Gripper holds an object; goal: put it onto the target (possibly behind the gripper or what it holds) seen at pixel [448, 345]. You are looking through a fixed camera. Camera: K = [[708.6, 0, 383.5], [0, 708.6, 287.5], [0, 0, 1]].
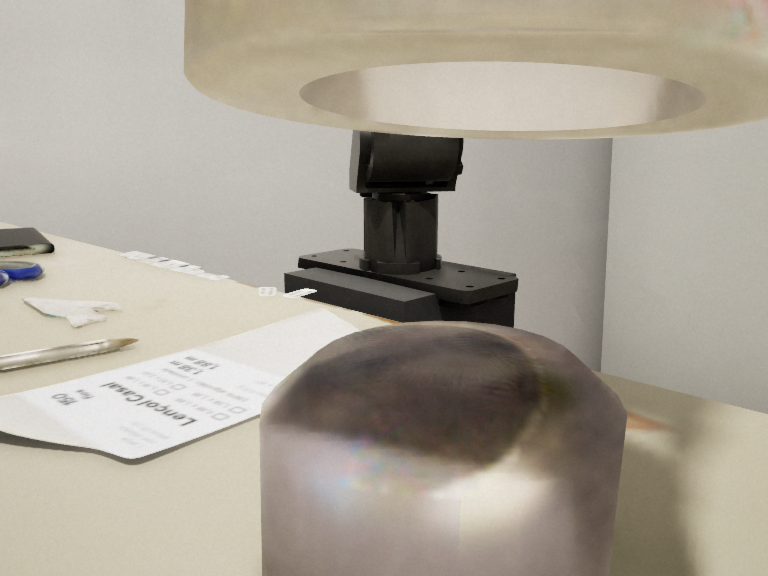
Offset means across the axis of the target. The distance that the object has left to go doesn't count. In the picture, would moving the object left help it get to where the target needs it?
Yes
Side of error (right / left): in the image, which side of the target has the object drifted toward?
Right
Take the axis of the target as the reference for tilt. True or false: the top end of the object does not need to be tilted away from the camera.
True
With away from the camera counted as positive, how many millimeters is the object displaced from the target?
6.5 mm
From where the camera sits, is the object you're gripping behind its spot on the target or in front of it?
Behind
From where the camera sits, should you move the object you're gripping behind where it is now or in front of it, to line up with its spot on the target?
In front
